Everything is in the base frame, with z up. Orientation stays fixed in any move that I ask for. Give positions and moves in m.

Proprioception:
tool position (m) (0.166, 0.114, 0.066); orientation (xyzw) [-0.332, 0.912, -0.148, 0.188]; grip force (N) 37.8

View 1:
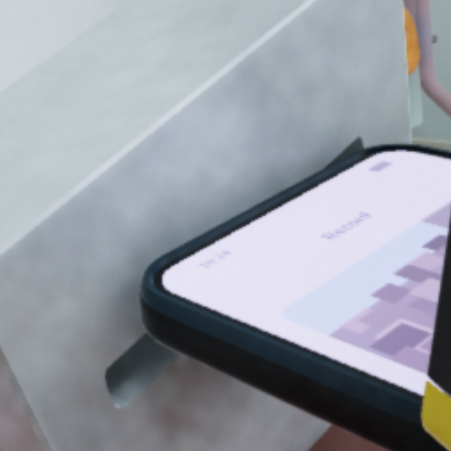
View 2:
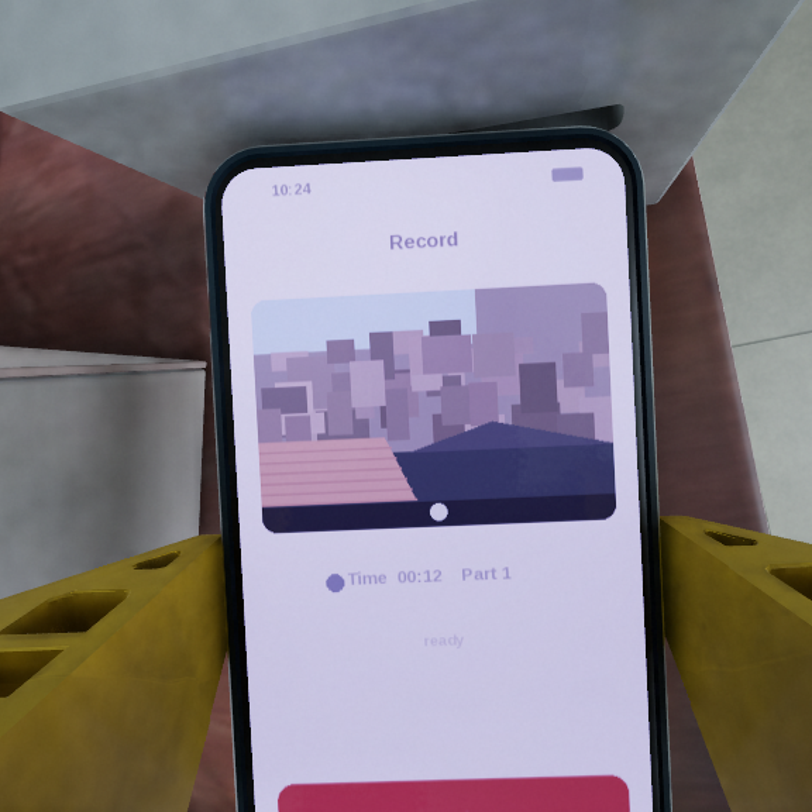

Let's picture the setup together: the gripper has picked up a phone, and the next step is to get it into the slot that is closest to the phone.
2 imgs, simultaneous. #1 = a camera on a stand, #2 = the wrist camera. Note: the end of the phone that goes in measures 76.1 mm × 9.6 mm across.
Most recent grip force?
37.8 N
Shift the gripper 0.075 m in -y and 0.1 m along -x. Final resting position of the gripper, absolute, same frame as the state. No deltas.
(0.066, 0.039, 0.066)
